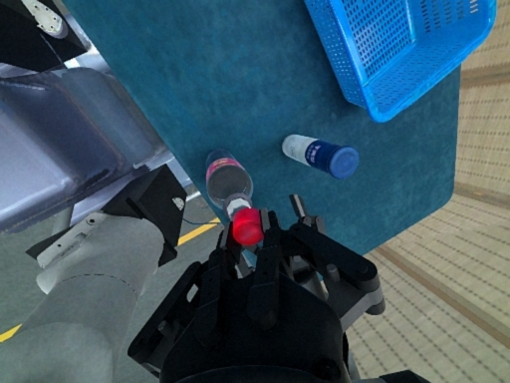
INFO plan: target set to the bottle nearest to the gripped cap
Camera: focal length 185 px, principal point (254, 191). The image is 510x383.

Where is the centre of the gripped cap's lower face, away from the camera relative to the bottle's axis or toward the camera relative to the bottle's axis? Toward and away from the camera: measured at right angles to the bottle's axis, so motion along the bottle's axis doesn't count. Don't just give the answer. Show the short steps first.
Leading end at (248, 220), bottle at (241, 215)
Gap along the axis ≈ 6.3 mm
Pushed straight on, it lands at (247, 217)
Its miss has a component of 3.6 px away from the camera
Scale that way ≈ 0.86 px/mm
Offset = 3.6 / 0.86 = 4.2 mm
So: away
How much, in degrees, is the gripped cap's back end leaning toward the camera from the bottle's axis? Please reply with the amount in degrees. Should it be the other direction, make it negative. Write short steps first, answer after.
Leading end at (248, 220)
10 mm back along its center line: (249, 227)
If it were straight, that would be at (251, 225)
The difference has a component of 0.7 px away from the camera
At about 0.89 px/mm, that's 0.7 / 0.89 = 0.8 mm
Its back end leans asin(0.8 / 10) = 5° that way, so its leading end points toward the camera
So: -5
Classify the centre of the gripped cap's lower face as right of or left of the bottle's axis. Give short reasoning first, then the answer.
Leading end at (248, 220), bottle at (241, 215)
Gap along the axis ≈ 6.3 mm
Pushed straight on, it lands at (247, 217)
Its miss has a component of 5.1 px right
Scale that way ≈ 1.01 px/mm
Offset = 5.1 / 1.01 = 5.0 mm
So: right
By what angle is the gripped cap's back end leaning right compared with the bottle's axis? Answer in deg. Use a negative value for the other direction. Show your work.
Leading end at (248, 220)
10 mm back along its center line: (249, 227)
If it were straight, that would be at (251, 225)
The difference has a component of 2.4 px left
At about 1.09 px/mm, that's 2.4 / 1.09 = 2.2 mm
Its back end leans asin(2.2 / 10) = 13° that way, so its leading end points right
So: -13
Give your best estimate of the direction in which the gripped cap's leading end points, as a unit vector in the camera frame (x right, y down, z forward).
[-0.07, -0.51, 0.86]
